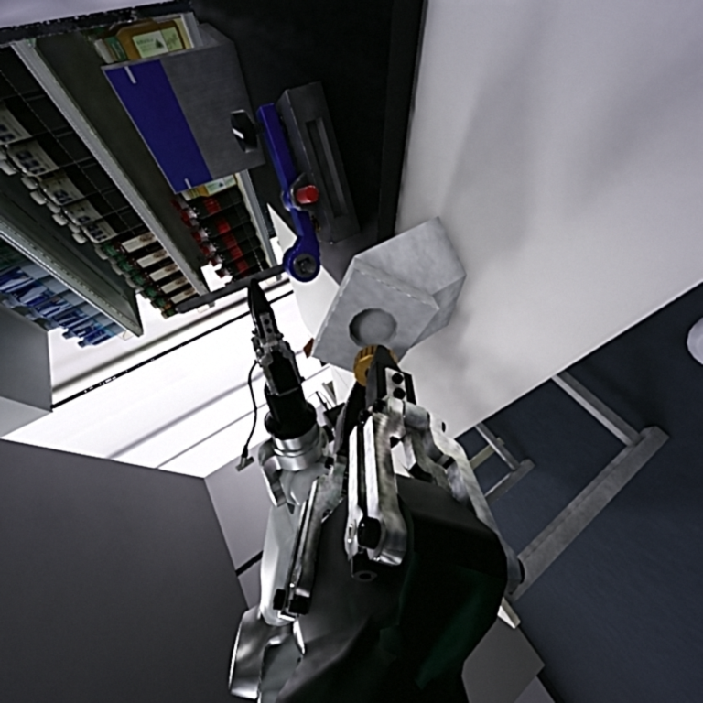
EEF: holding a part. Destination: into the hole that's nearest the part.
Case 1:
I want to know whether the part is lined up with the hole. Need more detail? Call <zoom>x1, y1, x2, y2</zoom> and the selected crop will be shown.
<zoom>320, 280, 440, 400</zoom>
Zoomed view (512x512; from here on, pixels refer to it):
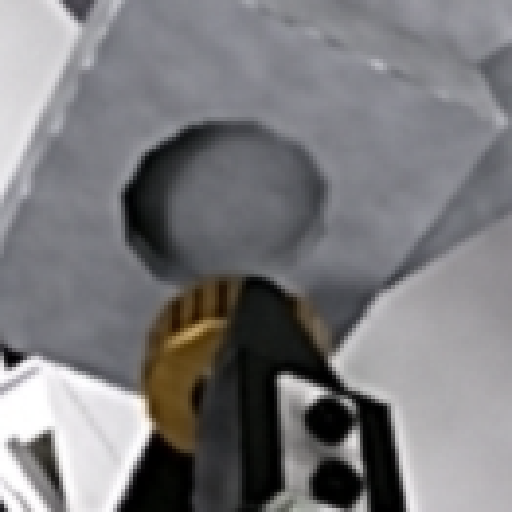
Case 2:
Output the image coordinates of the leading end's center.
(237, 350)
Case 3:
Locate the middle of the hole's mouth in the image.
(225, 213)
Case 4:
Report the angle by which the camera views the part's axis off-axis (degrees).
37
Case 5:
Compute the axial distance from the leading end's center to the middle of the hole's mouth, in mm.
18.4
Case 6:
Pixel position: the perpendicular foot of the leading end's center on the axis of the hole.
(230, 278)
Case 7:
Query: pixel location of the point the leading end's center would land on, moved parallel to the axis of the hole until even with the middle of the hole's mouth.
(231, 283)
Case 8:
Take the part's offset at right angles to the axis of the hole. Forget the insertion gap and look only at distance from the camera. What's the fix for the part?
Move it toward the camera.
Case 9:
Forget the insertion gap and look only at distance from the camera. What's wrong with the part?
Too far from the camera.
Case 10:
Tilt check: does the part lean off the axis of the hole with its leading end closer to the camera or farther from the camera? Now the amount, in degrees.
1° farther
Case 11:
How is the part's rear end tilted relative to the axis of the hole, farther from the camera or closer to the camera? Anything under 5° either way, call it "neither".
neither
